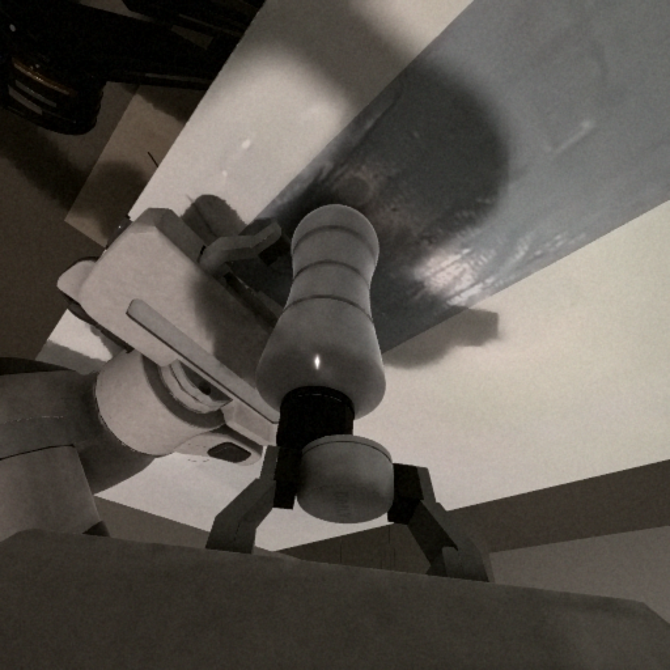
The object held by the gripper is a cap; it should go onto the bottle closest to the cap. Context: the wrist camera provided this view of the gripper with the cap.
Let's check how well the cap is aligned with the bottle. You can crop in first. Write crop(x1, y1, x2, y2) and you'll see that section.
crop(190, 330, 460, 600)
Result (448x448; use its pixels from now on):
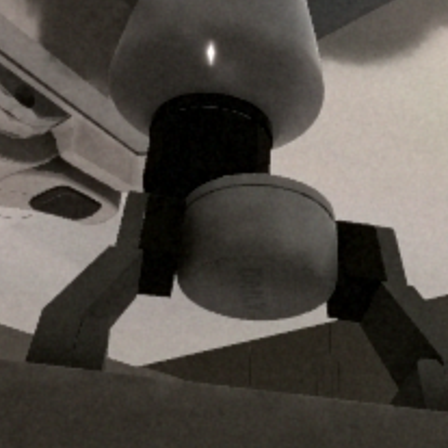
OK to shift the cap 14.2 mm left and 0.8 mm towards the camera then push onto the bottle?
Not yet. Tilt the cap's back end 5° away from the camera, pivoting on its leading end. Then make that move, and guide it straight on.
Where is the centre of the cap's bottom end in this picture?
[257, 217]
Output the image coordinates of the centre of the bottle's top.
[205, 190]
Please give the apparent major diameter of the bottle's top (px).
126
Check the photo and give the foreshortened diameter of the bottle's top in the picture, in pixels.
61
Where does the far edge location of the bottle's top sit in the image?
[205, 219]
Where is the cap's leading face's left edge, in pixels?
[180, 212]
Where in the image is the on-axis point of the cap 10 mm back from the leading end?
[256, 254]
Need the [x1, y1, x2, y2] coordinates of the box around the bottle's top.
[143, 156, 268, 219]
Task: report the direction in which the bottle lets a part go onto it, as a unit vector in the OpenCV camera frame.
[0.06, -0.70, 0.71]
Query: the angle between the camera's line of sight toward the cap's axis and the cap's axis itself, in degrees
59
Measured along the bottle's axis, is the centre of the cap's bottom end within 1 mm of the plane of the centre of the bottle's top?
No
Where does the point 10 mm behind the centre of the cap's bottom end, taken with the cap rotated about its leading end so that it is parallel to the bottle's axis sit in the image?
[255, 255]
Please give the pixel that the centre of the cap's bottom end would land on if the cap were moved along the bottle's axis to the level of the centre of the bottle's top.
[258, 196]
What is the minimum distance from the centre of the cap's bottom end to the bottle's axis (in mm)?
14.2
